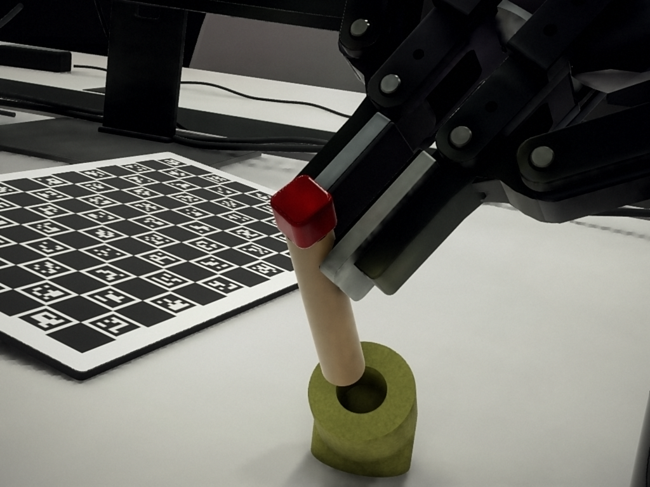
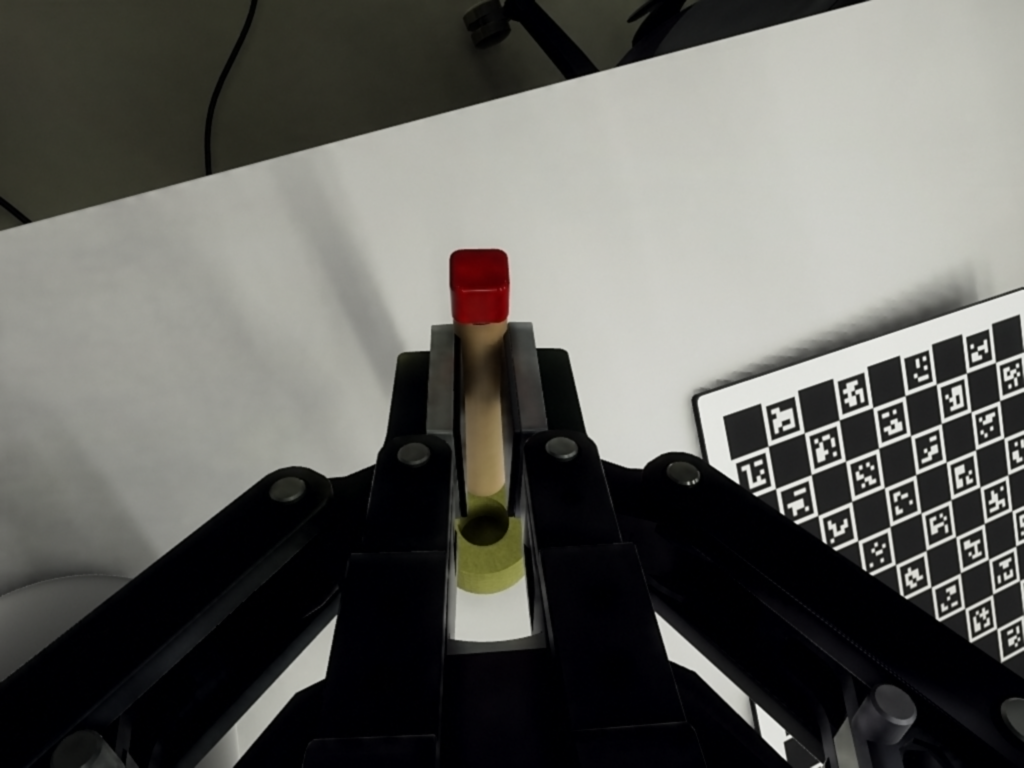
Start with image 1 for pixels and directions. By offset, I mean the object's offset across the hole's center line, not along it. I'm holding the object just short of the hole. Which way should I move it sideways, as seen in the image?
Right.

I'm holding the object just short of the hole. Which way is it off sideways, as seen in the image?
Left.

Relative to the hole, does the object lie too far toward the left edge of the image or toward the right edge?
It lies too far toward the left edge.

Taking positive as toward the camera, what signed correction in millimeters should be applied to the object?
-2 mm

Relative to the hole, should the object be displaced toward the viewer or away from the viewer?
Away from the viewer
